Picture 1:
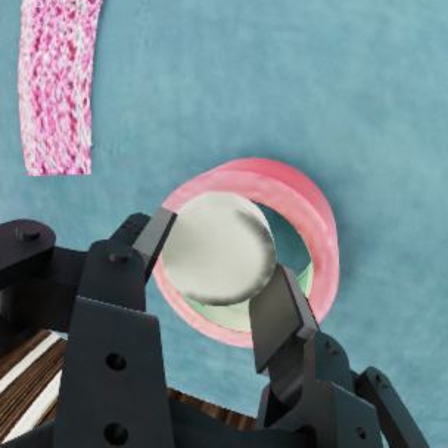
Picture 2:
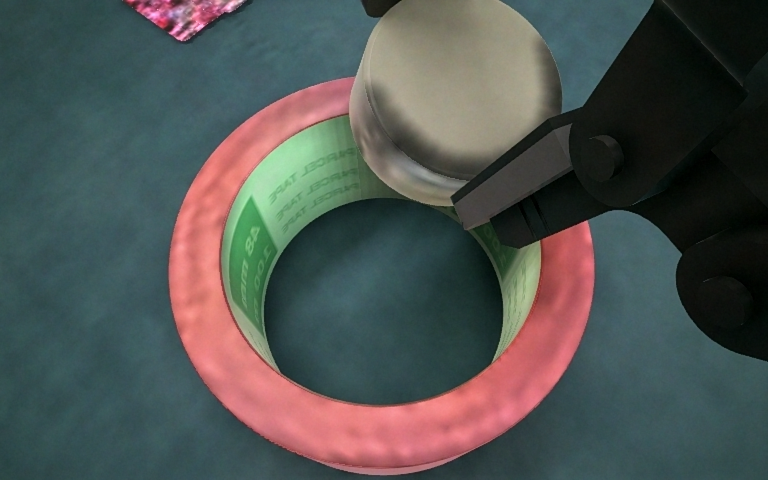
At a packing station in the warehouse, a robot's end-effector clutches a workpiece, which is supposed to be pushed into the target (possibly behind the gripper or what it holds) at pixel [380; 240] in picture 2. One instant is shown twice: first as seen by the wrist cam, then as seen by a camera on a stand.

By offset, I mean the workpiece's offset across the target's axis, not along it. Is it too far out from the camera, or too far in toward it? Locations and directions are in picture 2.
Too far out from the camera, 22.1 mm.

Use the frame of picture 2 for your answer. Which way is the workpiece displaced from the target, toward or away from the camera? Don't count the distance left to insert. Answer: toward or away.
away

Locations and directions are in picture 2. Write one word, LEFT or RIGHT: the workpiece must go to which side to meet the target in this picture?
LEFT

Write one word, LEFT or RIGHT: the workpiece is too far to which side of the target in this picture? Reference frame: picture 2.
RIGHT

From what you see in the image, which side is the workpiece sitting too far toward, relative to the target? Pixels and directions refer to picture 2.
The right

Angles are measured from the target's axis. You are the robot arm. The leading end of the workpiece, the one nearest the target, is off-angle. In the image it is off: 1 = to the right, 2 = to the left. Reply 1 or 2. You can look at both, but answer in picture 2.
2

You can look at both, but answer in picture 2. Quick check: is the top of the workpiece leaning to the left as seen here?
No.

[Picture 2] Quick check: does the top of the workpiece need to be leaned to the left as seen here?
Yes.

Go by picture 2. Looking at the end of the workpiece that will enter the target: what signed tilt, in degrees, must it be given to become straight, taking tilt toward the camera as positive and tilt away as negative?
10.8°
